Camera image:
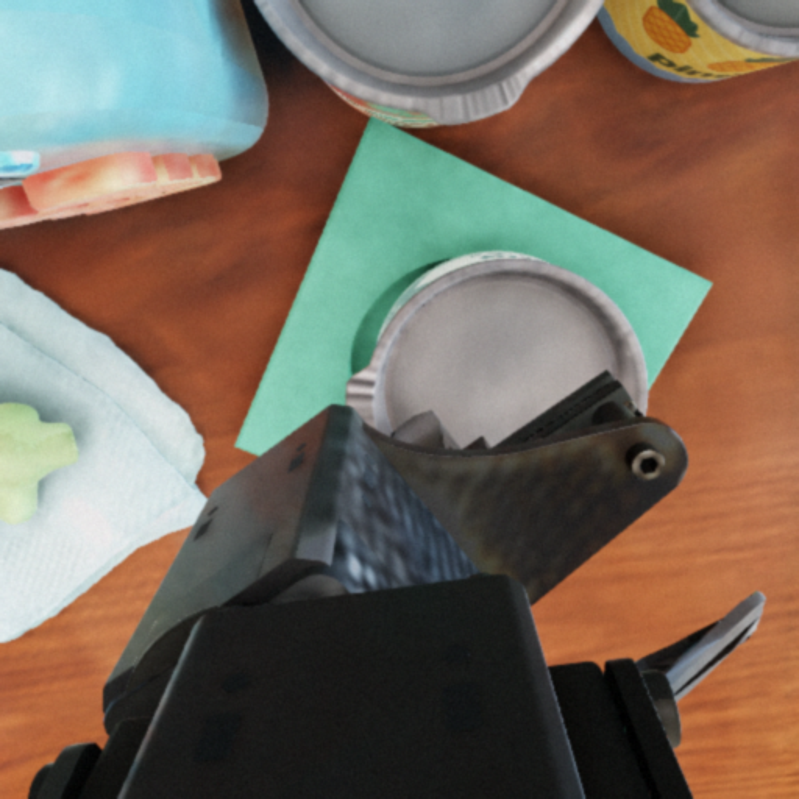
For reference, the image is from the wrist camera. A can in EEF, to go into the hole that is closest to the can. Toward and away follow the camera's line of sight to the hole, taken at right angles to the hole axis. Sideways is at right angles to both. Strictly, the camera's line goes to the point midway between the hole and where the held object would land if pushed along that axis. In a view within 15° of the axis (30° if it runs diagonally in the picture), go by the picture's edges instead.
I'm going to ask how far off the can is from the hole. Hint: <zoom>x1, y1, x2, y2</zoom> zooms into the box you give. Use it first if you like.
<zoom>330, 110, 770, 550</zoom>
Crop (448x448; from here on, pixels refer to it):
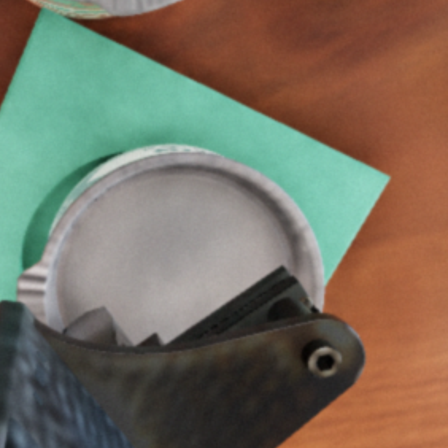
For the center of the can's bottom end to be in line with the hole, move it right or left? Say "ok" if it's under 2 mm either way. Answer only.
Left
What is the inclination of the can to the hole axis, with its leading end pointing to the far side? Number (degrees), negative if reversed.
3
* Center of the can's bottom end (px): [165, 267]
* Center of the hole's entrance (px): [138, 270]
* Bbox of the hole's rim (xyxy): [20, 151, 257, 378]
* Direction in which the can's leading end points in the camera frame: [0.01, -0.28, 0.96]
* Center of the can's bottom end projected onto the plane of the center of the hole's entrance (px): [161, 259]
